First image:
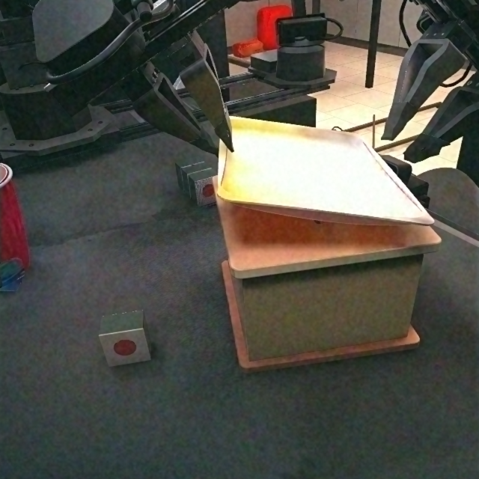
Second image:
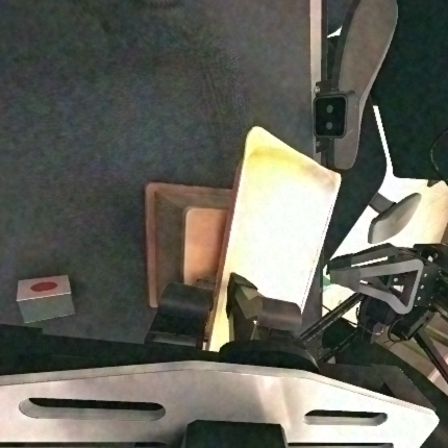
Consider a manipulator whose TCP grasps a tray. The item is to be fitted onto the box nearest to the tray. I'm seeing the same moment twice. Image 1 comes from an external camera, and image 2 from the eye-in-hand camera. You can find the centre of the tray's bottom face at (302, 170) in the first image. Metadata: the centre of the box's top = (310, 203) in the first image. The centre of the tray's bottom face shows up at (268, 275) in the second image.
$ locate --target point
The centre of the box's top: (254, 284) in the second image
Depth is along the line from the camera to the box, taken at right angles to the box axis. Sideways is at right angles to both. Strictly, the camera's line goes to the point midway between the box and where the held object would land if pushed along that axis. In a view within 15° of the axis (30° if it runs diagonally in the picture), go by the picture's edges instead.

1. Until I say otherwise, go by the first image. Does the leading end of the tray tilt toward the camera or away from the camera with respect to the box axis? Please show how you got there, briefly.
Leading end at (302, 170)
10 mm back along its center line: (305, 159)
If it were straight, that would be at (303, 159)
The difference has a component of 0.6 px away from the camera
At about 0.51 px/mm, that's 0.6 / 0.51 = 1.2 mm
Its rear end leans asin(1.2 / 10) = 7° that way, so its leading end points toward the camera
So: Toward

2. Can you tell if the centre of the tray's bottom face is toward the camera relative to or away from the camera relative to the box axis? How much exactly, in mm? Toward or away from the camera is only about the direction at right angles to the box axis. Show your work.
The first image: leading end at (302, 170), box at (310, 203)
The second image: leading end at (268, 275), box at (254, 284)
Let g be the gap along the axis, d the offset away from the first image's camera, and s the offset to the right in the first image
s ≈ -7.2 mm
In the first image it looks 26.7 mm out along the axis: 0.87 g + 0.49 d + 0.01 s = 26.7
In the second image it looks -15.3 mm across the axis (down is positive): -0.93 d - 0.37 s = -15.3
Solving: g = 19.9 mm, d = 19.3 mm
So: Away, 19.3 mm

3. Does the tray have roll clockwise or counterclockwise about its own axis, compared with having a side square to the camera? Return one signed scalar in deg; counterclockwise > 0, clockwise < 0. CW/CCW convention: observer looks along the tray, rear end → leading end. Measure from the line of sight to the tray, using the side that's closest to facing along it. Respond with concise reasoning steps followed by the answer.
Across its leading end, its midline runs from (223, 160) to (380, 180)
Square to the camera, that would run from (225, 155) to (383, 187)
So it's rolled about 12° counterclockwise
So: 12

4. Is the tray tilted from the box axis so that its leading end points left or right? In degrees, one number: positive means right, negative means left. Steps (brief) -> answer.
Leading end at (302, 170)
10 mm back along its center line: (305, 159)
If it were straight, that would be at (303, 159)
The difference has a component of 2.3 px right
At about 1.24 px/mm, that's 2.3 / 1.24 = 1.9 mm
Its rear end leans asin(1.9 / 10) = 11° that way, so its leading end points left
So: -11

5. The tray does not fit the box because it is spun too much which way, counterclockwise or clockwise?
clockwise

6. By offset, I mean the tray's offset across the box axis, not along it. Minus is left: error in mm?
-7.2 mm
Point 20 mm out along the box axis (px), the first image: (311, 181)
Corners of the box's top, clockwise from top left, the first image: (211, 175), (365, 156), (445, 241), (231, 271)
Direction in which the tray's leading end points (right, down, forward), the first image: [-0.14, 0.87, 0.48]
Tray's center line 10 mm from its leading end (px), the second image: (277, 278)
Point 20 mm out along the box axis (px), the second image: (266, 293)
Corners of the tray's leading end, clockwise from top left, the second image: (238, 137), (327, 182), (283, 341), (197, 387)
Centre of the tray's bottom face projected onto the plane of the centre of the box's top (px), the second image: (256, 266)
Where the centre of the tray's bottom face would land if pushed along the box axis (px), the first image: (302, 192)

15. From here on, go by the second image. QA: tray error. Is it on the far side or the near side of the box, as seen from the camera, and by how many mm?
Near side, 13.1 mm

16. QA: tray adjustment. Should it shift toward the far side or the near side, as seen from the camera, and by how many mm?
Far side, 13.1 mm
